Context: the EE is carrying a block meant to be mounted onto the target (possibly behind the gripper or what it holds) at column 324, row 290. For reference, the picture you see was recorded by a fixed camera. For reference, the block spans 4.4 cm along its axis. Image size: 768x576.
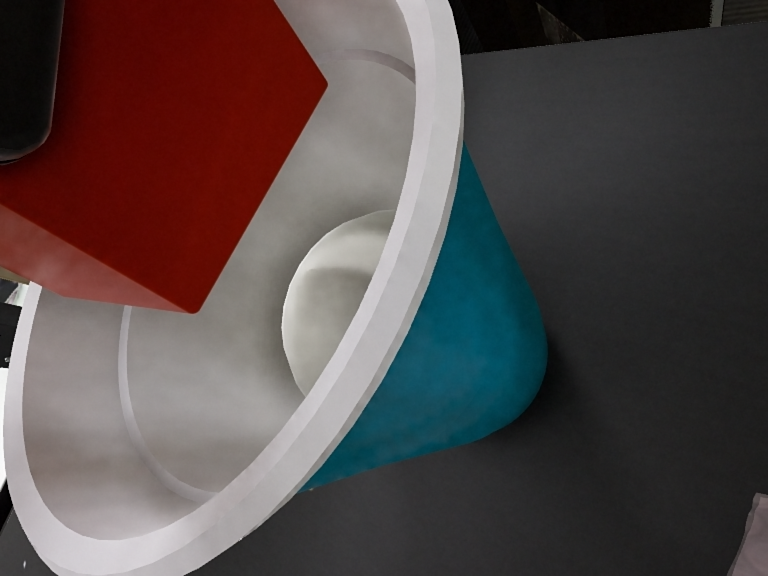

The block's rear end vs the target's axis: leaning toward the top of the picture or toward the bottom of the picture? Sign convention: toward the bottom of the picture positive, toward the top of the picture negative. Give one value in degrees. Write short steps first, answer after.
Leading end at (192, 197)
20 mm back along its center line: (77, 101)
If it were straight, that would be at (59, 127)
The difference has a component of 31.8 px toward the top of the picture
At about 7.19 px/mm, that's 31.8 / 7.19 = 4.4 mm
Its rear end leans asin(4.4 / 20) = 13° that way, so its leading end points toward the bottom of the picture
Answer: -13
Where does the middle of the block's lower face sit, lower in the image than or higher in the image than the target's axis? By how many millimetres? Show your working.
Leading end at (192, 197), target at (324, 290)
Gap along the axis ≈ 35.4 mm
Pushed straight on, it lands at (325, 266)
Its miss has a component of 21.0 px toward the top of the picture
Scale that way ≈ 4.18 px/mm
Offset = 21.0 / 4.18 = 5.0 mm
Answer: Higher, 5.0 mm
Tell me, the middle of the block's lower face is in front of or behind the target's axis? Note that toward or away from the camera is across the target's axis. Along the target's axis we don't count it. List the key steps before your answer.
Leading end at (192, 197), target at (324, 290)
Gap along the axis ≈ 35.4 mm
Pushed straight on, it lands at (325, 266)
Its miss has a component of 10.0 px away from the viewer
Scale that way ≈ 2.89 px/mm
Offset = 10.0 / 2.89 = 3.5 mm
Answer: Behind
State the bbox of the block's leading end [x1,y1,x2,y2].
[66, 84, 332, 317]
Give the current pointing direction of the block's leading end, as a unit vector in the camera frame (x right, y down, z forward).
[0.48, 0.52, 0.71]
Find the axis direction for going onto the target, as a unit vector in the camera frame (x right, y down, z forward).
[0.55, 0.31, 0.78]
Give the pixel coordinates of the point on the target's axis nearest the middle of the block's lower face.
(187, 227)
